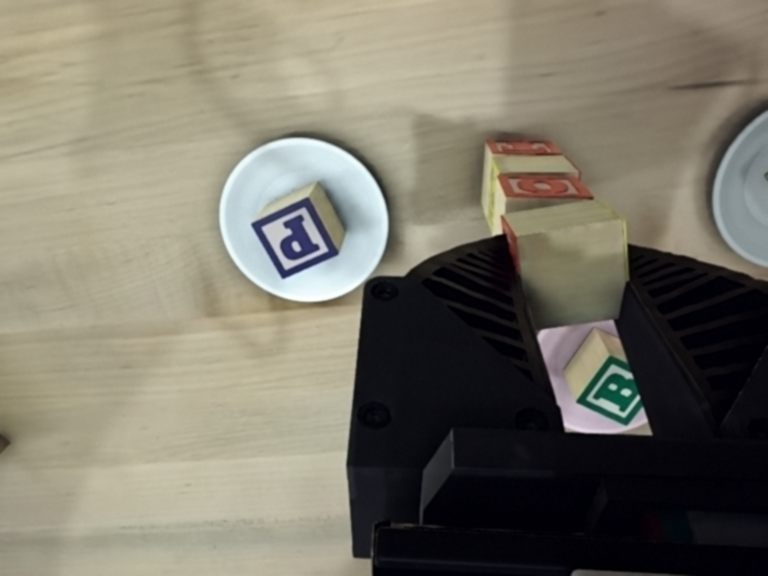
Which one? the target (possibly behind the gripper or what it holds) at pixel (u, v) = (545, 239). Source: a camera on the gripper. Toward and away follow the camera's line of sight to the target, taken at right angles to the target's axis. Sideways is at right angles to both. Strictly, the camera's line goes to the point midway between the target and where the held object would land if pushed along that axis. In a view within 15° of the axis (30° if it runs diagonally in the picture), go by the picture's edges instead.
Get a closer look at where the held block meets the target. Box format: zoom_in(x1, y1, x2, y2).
zoom_in(440, 200, 640, 400)
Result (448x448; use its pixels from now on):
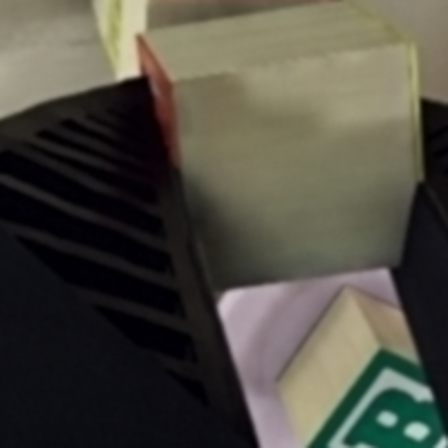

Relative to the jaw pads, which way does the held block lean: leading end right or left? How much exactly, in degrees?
Left, 0.1°

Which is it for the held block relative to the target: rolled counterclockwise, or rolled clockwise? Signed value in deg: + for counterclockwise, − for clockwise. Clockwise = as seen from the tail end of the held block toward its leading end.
10.3

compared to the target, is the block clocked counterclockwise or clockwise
counterclockwise

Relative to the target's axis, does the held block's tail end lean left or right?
Right

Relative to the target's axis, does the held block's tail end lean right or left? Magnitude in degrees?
Right, 3.3°

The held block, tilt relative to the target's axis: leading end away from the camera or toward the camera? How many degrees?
Away, 3.6°

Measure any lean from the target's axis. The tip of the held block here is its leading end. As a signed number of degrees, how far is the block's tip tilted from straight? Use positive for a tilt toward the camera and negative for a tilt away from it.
-3.6°

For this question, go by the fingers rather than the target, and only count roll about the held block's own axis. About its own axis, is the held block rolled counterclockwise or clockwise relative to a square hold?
Counterclockwise

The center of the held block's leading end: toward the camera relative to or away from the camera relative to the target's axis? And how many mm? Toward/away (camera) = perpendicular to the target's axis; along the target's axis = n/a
0 mm

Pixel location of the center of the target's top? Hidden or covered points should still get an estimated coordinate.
[235, 87]

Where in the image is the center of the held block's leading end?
[250, 113]

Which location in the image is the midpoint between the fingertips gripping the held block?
[272, 86]

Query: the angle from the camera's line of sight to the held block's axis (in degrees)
19.3°

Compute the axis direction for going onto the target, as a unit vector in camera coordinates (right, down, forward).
[0.06, -0.39, 0.92]

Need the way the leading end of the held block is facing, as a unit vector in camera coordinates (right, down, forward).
[0.04, -0.31, 0.95]

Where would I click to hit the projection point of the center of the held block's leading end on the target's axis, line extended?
[250, 114]

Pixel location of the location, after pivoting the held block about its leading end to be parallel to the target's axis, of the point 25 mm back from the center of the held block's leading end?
[287, 179]

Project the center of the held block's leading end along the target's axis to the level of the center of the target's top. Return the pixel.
[236, 87]
